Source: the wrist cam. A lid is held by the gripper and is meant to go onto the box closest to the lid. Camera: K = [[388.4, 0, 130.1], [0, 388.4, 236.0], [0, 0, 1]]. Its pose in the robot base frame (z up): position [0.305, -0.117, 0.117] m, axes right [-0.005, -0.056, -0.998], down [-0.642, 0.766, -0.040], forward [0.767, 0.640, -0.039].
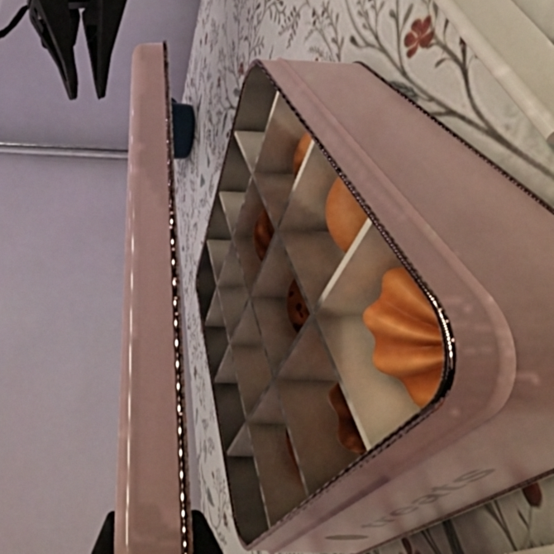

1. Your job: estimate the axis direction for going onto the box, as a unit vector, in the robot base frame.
[0.00, 0.00, -1.00]
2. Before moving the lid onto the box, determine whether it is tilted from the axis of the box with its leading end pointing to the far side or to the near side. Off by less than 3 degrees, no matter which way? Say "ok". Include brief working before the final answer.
If it were straight, the lid would be seen about 82° from end-on
It's seen about 88° from end-on
Its tail end leans 88 - 82 = 6° to the far side, so its leading end points to the near side
Answer: Near side
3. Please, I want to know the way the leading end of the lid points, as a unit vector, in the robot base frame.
[-0.04, -0.10, -0.99]
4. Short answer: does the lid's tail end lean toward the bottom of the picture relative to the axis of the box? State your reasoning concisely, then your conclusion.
Leading end at (167, 322)
10 mm back along its center line: (146, 322)
If it were straight, that would be at (146, 322)
The difference has a component of 0.7 px toward the bottom of the picture
At about 2.16 px/mm, that's 0.7 / 2.16 = 0.3 mm
Its tail end leans asin(0.3 / 10) = 2° that way, so its leading end points toward the top of the picture
Answer: Yes
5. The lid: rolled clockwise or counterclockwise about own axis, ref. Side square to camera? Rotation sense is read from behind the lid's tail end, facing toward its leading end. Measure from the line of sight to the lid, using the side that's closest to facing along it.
Counterclockwise
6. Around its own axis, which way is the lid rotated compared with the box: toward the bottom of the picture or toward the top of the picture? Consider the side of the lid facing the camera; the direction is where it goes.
Down
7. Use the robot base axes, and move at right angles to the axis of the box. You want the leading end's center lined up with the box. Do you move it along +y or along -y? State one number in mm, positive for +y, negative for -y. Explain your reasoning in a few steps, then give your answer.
Move toward the bottom of the picture ≈ -14.5 mm, along [-0.77, 0.64, 0.00]
Move to the far side ≈ 9.8 mm, along [0.64, 0.77, 0.00]
y: -14.5 × 0.64 + 9.8 × 0.77 = -1.7 mm
Answer: -1.7
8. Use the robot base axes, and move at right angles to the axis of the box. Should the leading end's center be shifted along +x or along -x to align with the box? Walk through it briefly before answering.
Move toward the bottom of the picture ≈ -14.5 mm, along [-0.77, 0.64, 0.00]
Move to the far side ≈ 9.8 mm, along [0.64, 0.77, 0.00]
x: -14.5 × -0.77 + 9.8 × 0.64 = 17.4 mm
Answer: +x
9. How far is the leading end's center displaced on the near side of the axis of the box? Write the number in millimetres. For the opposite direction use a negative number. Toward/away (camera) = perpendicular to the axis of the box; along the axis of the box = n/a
9.8
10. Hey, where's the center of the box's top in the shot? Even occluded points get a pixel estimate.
(246, 295)
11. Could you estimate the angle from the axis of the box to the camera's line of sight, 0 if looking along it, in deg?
71 degrees
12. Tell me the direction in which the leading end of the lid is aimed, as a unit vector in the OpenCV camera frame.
[1.00, -0.01, -0.06]
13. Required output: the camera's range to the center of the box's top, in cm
20.9 cm
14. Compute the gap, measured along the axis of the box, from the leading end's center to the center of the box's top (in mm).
41.3 mm
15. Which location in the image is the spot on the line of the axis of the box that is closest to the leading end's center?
(165, 292)
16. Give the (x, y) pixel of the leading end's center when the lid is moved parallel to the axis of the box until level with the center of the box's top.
(253, 325)
